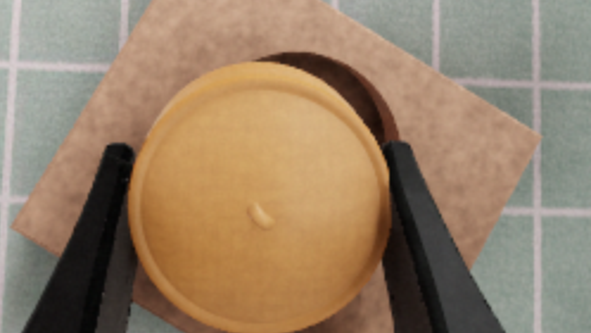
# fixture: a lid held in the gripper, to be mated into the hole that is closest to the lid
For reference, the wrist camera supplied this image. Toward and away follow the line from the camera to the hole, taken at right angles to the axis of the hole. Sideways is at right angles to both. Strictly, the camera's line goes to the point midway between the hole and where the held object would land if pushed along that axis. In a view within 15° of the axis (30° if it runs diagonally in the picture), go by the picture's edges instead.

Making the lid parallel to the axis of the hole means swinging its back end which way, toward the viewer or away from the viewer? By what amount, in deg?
5° toward

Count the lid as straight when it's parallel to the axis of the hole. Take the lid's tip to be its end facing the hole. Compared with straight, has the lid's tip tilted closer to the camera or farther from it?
Closer to the camera.

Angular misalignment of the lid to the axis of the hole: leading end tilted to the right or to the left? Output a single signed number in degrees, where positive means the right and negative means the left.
+6

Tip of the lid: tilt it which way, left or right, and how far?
6° to the left
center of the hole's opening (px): (297, 159)
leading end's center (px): (257, 177)
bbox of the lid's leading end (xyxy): [141, 62, 373, 289]
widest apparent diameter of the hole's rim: 218 px
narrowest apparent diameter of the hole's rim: 211 px
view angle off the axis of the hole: 16°
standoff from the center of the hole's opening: 14.6 mm
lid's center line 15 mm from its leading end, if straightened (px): (263, 195)
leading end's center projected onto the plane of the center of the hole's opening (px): (253, 163)
